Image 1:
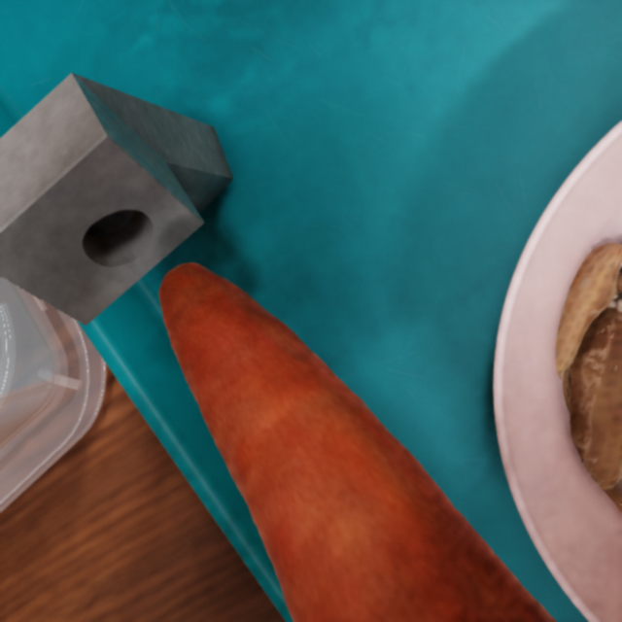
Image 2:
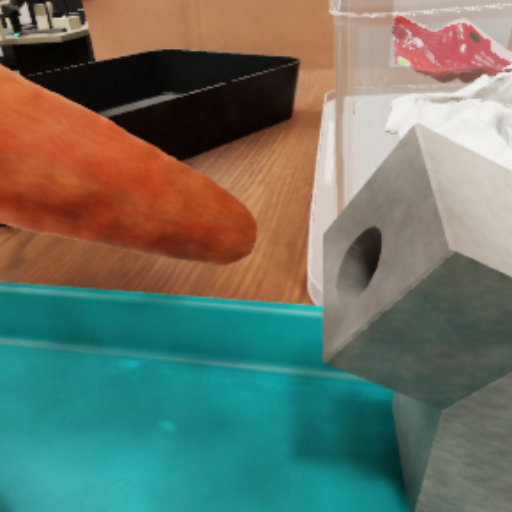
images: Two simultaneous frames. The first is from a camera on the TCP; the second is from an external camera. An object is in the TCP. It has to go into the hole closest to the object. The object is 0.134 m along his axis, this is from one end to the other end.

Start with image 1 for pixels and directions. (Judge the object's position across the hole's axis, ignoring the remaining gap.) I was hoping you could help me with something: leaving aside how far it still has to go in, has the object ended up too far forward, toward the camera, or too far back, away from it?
forward

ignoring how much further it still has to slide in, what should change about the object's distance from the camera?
make it farther

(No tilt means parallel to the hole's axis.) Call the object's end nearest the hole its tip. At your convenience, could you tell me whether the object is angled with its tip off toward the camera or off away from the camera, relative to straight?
Away

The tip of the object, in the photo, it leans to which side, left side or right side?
left

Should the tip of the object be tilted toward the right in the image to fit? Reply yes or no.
yes

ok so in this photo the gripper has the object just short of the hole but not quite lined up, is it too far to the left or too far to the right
too far to the right
